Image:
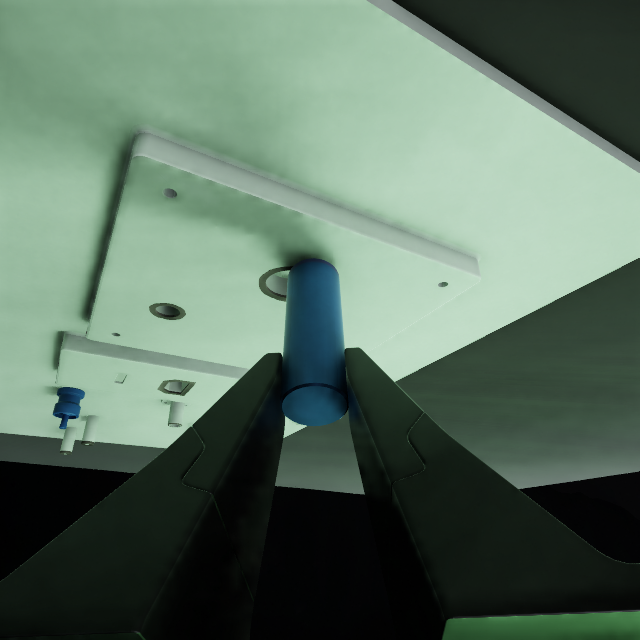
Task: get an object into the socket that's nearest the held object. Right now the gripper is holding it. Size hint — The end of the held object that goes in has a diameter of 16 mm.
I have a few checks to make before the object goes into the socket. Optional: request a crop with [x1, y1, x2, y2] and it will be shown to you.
[160, 180, 490, 510]
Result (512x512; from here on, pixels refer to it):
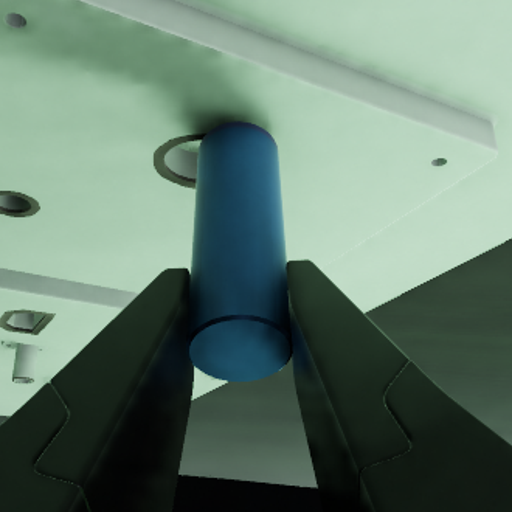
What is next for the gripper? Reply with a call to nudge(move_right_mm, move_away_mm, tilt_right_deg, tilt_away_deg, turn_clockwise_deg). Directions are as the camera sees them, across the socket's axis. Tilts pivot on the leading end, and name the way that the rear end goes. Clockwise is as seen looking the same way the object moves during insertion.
nudge(-7.1, 9.7, 1, 20, 0)
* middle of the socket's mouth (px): (203, 162)
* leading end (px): (238, 153)
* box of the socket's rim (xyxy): [163, 140, 243, 183]
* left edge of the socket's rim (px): (163, 162)
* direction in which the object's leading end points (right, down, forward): [-0.02, -0.67, 0.74]
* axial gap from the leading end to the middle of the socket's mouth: 3.8 mm
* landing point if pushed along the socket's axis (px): (238, 137)
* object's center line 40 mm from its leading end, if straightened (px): (240, 346)
